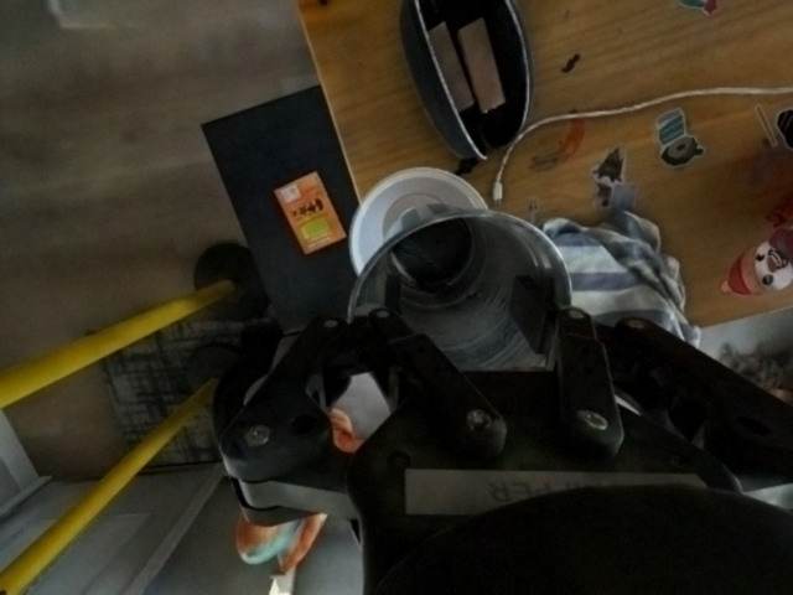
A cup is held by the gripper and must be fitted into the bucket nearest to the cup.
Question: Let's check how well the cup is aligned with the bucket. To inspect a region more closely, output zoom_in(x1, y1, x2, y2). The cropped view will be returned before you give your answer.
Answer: zoom_in(320, 100, 560, 340)
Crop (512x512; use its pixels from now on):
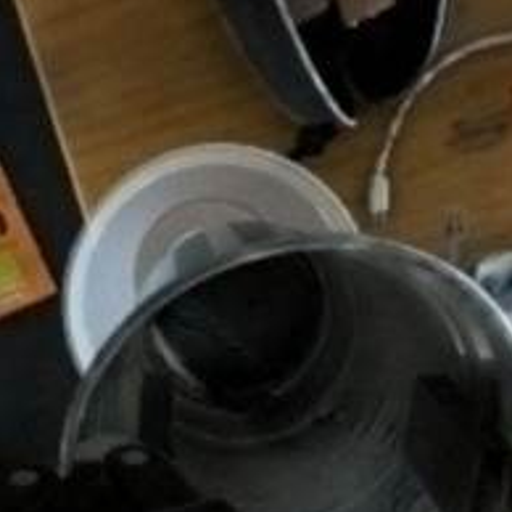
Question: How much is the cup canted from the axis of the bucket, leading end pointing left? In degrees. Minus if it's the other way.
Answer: 3
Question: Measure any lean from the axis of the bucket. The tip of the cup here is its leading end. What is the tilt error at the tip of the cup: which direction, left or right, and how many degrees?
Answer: Left, 3°
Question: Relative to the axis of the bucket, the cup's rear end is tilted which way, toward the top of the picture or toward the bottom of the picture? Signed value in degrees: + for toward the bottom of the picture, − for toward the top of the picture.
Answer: 8
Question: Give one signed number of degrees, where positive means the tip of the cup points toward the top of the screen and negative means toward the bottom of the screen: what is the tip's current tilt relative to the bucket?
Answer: 8
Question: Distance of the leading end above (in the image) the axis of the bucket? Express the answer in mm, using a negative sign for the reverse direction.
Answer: 0.8
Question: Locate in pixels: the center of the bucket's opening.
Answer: [216, 310]
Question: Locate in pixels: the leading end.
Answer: [232, 310]
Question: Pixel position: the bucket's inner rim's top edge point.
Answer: [219, 152]
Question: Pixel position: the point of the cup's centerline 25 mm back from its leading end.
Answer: [240, 331]
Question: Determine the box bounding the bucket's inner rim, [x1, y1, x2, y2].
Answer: [70, 153, 365, 449]
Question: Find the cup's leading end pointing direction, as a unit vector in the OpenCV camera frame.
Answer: [-0.01, -0.42, 0.91]
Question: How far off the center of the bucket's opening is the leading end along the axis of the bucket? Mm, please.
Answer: Unclear from nearly end-on: probably 0 to 18 mm. A look from the side would settle it.
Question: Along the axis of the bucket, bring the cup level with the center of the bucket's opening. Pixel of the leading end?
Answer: [232, 308]
